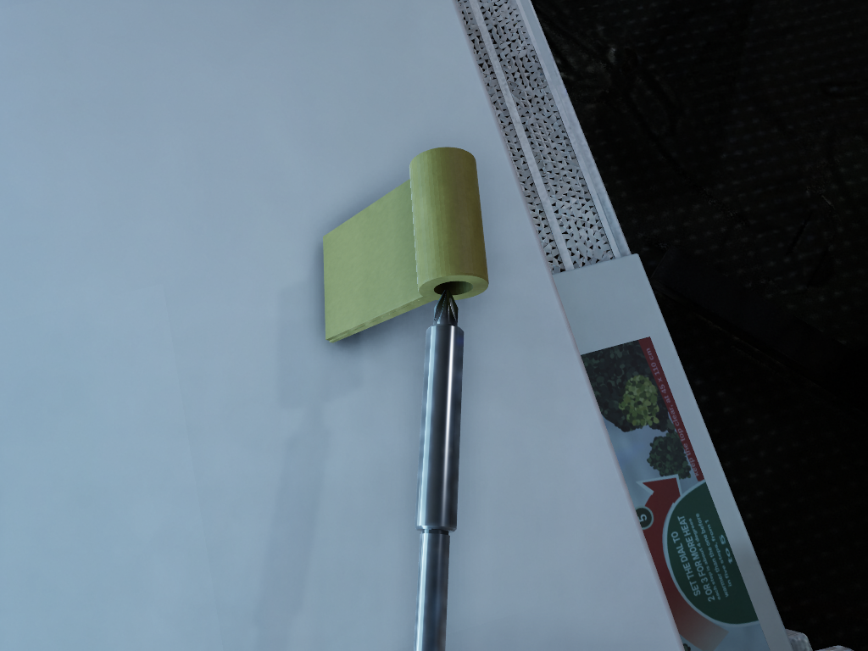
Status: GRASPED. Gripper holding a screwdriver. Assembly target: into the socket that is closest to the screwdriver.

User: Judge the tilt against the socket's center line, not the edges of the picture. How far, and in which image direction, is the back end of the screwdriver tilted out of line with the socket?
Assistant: 7° to the left

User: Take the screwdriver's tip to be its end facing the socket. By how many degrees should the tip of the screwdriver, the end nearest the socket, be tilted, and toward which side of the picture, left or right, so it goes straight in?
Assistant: 7° to the left

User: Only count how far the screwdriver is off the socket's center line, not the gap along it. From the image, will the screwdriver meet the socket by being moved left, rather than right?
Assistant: No

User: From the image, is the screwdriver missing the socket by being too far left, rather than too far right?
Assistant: Yes

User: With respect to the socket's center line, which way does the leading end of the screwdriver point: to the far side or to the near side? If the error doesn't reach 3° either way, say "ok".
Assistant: Far side

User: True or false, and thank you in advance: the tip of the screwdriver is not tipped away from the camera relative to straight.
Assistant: False

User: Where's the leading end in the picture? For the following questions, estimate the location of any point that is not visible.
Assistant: (447, 290)

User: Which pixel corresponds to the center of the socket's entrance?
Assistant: (453, 288)

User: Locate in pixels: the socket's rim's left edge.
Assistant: (433, 290)

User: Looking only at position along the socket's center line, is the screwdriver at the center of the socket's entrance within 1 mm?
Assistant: Yes

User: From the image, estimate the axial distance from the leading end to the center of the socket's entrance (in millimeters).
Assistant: 0.2

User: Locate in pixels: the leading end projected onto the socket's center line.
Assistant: (453, 289)

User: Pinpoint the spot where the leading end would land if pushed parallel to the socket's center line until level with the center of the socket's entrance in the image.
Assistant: (447, 289)

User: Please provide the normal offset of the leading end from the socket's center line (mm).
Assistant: 1.7
